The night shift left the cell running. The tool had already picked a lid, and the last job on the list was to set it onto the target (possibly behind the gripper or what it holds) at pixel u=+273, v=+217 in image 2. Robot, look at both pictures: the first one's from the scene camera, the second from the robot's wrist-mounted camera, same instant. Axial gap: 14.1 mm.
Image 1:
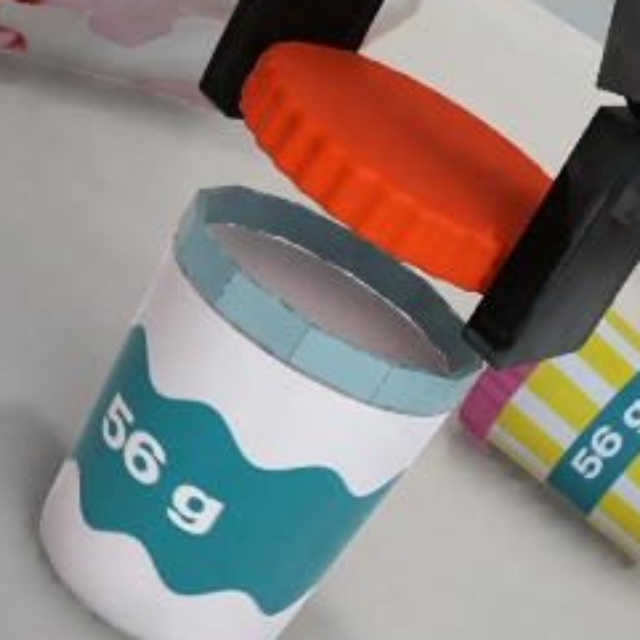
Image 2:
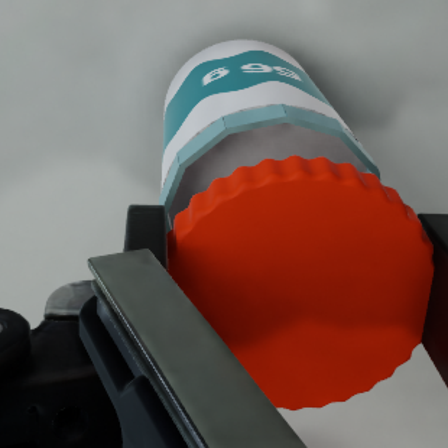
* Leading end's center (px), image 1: (404, 189)
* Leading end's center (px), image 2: (290, 276)
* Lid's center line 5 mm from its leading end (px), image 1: (423, 160)
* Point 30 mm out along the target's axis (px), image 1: (456, 94)
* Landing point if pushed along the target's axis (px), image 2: (277, 234)

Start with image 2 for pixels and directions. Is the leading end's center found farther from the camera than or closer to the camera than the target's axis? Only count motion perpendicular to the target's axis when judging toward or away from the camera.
Farther
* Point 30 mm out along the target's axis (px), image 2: (303, 313)

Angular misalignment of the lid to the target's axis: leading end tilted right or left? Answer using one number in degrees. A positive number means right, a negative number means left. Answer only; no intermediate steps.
+1
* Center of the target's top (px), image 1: (342, 277)
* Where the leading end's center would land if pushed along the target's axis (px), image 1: (352, 273)

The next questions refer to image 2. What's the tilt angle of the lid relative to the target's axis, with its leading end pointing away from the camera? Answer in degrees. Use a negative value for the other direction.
+4

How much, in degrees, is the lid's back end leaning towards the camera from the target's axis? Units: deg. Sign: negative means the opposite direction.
+4

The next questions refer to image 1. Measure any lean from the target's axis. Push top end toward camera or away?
away

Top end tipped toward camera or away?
toward
